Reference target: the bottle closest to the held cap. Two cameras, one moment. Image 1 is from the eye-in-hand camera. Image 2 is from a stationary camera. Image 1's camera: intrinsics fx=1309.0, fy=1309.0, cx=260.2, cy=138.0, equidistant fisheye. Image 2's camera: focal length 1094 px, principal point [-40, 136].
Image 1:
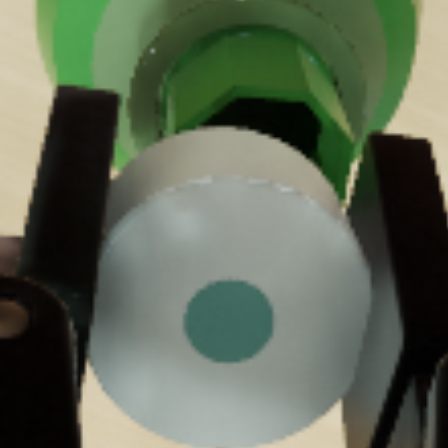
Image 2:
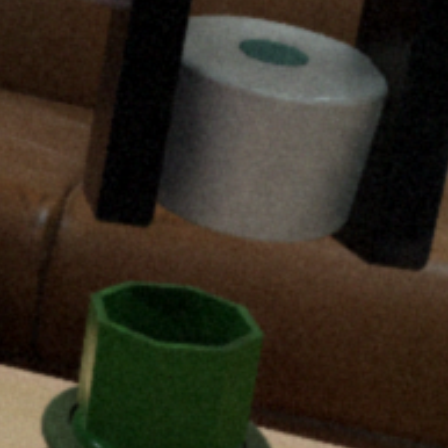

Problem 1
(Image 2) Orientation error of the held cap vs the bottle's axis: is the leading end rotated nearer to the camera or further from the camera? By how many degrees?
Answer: Further, 10.0°
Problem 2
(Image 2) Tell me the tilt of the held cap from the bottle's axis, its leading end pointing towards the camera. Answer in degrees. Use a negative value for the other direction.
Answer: -10.0
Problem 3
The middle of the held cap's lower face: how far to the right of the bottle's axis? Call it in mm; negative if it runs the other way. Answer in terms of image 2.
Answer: +5.8
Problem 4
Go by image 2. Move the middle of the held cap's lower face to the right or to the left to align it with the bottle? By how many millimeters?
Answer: Left, 5.8 mm
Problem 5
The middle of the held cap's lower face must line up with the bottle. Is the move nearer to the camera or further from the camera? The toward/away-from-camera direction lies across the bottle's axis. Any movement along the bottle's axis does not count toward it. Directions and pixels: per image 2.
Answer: Nearer
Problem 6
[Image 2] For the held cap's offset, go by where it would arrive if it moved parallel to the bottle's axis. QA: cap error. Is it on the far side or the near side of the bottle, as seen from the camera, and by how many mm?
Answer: Far side, 3.2 mm
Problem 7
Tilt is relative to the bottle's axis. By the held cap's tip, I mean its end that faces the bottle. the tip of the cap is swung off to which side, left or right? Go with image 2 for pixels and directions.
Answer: left
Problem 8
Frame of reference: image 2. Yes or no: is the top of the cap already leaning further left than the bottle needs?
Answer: no
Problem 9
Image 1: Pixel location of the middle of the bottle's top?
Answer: [261, 171]
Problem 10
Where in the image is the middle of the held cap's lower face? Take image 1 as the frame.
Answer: [218, 252]
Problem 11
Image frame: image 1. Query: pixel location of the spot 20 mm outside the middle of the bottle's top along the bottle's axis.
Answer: [277, 251]
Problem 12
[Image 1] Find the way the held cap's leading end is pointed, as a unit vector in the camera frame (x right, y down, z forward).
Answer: [-0.08, -0.25, 0.96]
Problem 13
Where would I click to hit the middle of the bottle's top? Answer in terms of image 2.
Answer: [174, 313]
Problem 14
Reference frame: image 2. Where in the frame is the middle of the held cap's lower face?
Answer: [237, 189]
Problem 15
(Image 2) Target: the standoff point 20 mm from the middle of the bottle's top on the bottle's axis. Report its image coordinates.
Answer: [195, 179]
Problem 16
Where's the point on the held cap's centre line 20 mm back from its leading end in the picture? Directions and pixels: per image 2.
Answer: [272, 56]
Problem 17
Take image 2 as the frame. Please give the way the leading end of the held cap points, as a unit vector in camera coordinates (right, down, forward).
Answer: [-0.12, 0.90, 0.43]
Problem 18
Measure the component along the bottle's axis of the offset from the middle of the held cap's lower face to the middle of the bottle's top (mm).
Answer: 18.7 mm
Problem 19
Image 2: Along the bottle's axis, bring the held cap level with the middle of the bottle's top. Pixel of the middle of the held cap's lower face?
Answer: [217, 313]
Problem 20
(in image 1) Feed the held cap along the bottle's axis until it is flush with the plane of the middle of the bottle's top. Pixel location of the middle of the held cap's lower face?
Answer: [209, 177]
